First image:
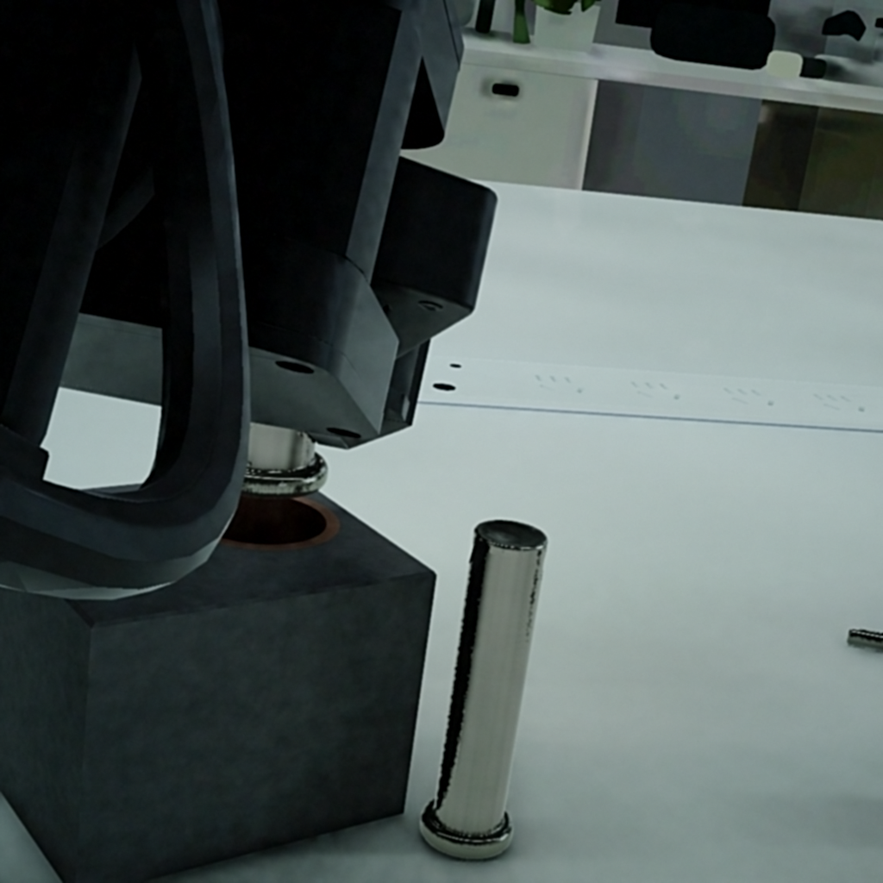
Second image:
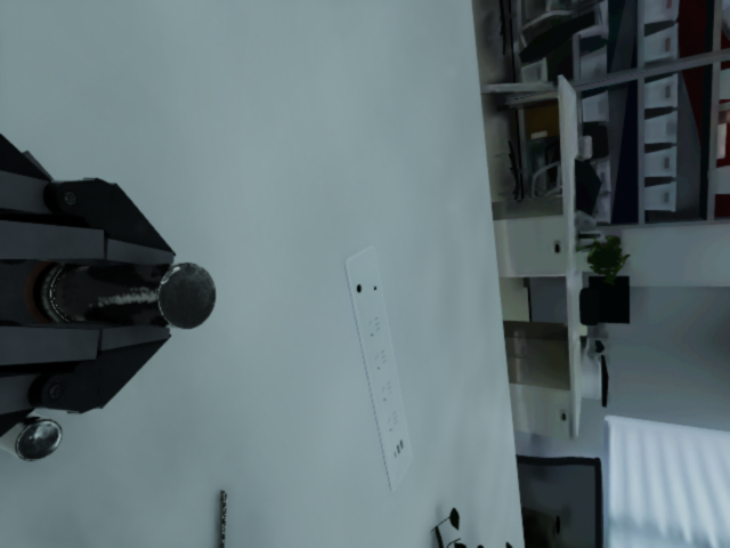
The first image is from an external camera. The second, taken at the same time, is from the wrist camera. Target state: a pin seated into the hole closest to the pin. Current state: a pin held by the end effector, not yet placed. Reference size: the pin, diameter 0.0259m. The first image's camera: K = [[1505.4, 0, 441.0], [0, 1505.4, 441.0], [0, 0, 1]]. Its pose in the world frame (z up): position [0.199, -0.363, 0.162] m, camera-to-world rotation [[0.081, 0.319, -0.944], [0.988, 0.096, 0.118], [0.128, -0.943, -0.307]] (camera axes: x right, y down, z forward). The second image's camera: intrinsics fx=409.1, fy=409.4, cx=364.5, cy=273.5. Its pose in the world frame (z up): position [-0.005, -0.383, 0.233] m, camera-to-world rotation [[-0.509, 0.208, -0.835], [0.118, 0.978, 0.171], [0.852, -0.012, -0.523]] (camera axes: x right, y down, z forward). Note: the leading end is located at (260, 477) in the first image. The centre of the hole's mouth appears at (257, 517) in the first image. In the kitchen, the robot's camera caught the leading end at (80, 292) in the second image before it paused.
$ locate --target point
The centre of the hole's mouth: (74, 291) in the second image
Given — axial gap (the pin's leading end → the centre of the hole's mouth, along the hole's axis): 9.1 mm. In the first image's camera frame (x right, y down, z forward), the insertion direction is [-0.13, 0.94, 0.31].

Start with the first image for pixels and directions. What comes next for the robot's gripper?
Move the pin 2.2 mm further from the camera. Then slide it straight in.
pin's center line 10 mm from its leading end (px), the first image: (265, 429)
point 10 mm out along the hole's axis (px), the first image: (262, 469)
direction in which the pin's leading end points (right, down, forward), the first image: [-0.13, 0.95, 0.30]
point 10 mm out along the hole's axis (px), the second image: (87, 292)
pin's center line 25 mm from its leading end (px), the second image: (116, 293)
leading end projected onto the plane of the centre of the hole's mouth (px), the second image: (68, 292)
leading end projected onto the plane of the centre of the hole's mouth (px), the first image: (256, 521)
